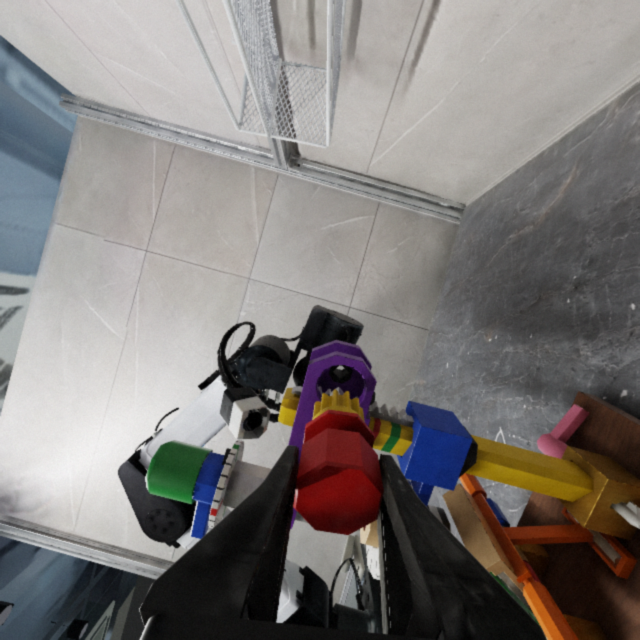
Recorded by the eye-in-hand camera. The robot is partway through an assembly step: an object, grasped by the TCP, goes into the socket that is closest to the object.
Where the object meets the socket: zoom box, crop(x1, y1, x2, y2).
crop(280, 330, 380, 430)
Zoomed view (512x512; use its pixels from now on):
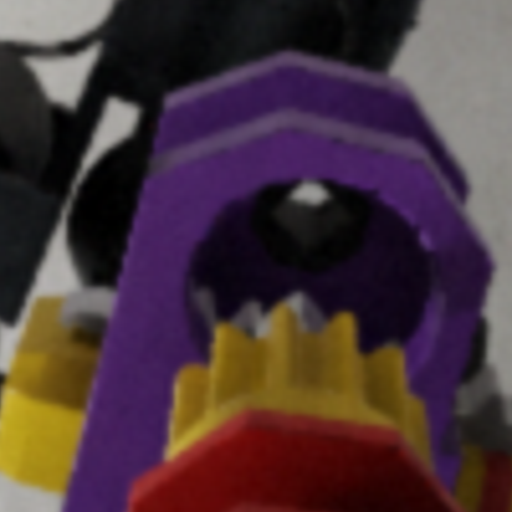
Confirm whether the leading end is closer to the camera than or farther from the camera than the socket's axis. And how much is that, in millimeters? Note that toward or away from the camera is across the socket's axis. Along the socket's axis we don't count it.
Farther, 4.3 mm
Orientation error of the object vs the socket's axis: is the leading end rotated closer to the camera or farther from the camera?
Closer
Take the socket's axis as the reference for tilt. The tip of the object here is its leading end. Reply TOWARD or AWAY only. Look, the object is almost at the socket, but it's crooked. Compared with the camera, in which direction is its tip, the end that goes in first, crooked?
TOWARD
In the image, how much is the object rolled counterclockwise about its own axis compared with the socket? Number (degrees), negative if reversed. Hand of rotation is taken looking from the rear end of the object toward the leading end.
-7.3
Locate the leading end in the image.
(297, 313)
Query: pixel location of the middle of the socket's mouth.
(310, 216)
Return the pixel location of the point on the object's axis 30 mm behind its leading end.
(297, 455)
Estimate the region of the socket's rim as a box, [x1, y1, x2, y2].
[268, 176, 352, 256]
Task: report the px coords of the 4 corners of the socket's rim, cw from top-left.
(268, 215), (311, 176), (352, 217), (309, 256)
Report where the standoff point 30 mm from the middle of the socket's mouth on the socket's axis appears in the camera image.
(313, 304)
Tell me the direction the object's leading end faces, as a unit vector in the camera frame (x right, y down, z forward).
[0.05, -0.28, 0.96]
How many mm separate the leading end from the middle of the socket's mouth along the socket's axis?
22.0 mm
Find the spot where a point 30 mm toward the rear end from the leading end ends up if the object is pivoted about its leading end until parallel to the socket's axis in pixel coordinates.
(298, 428)
